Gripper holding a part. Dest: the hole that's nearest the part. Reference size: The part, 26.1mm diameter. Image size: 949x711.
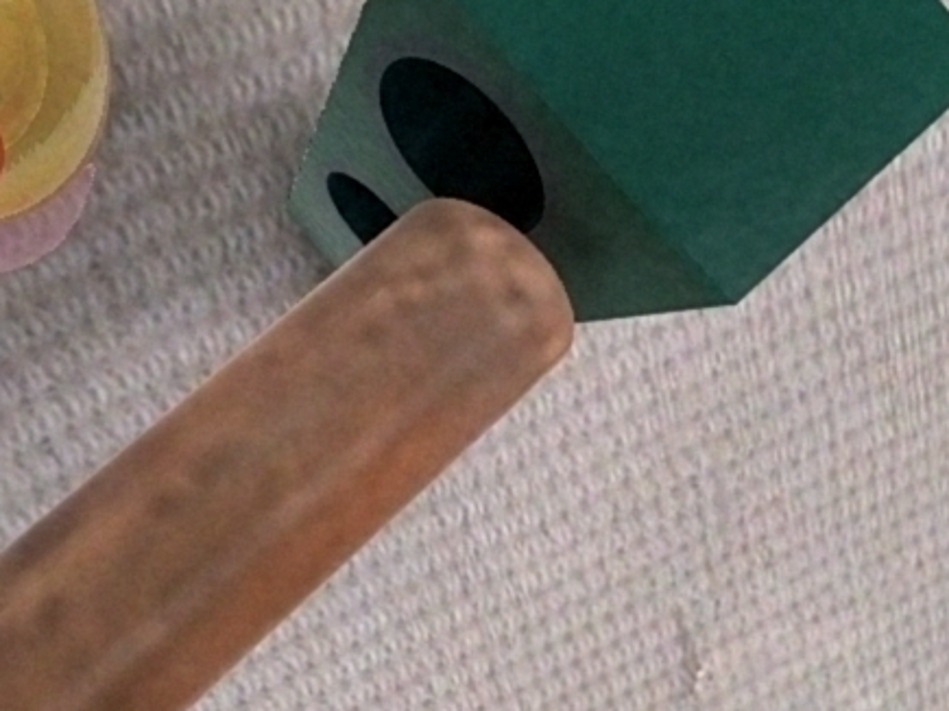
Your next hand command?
Swing the part's tail end 2° toward the bottom of the picture and 10° to the far side, pivoting on its leading end. Shift the part 15 mm toward the top of the picture and 1 mm to the far side. Then push it straight in.
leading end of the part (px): (483, 284)
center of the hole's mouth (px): (455, 153)
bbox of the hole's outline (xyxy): [379, 57, 544, 235]
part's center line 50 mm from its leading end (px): (175, 556)
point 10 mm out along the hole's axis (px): (398, 206)
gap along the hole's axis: 9 mm
